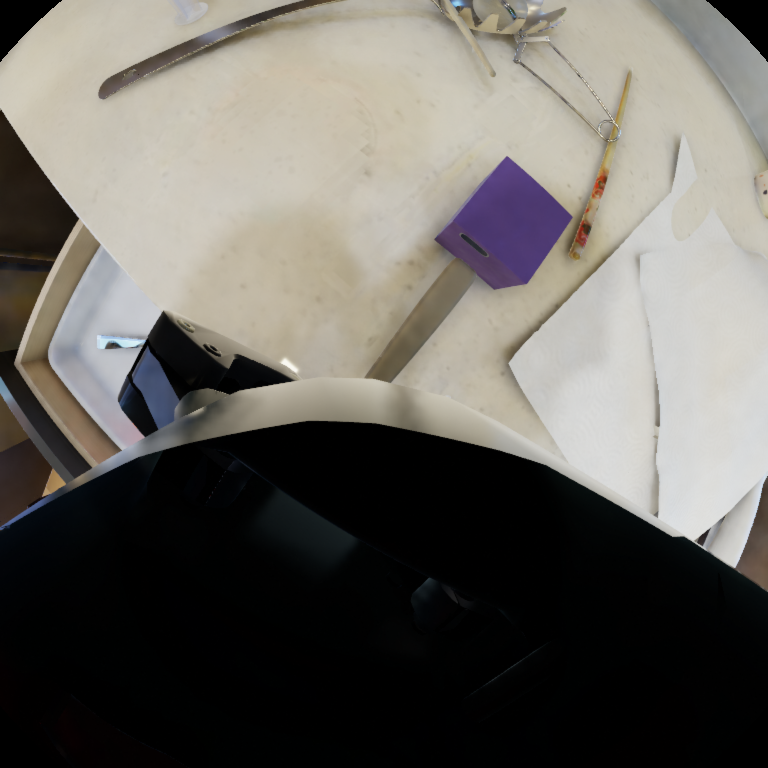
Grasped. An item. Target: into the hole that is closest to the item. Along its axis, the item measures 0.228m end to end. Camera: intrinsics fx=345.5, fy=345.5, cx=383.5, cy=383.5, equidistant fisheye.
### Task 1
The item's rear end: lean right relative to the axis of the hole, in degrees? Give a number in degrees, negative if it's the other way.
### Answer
-1
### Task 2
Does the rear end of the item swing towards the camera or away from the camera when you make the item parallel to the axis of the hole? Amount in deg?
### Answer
Towards, 3°
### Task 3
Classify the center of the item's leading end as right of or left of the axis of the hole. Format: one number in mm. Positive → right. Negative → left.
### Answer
+3
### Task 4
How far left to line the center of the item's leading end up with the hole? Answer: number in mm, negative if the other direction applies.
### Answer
+3
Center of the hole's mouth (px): (474,245)
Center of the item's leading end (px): (467,264)
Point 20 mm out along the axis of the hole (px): (450,276)
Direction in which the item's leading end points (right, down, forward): [0.61, -0.78, -0.16]
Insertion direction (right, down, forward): [0.60, -0.79, -0.11]
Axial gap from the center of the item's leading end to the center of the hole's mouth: 10 mm
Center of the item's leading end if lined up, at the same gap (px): (462,260)
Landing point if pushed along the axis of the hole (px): (479,249)
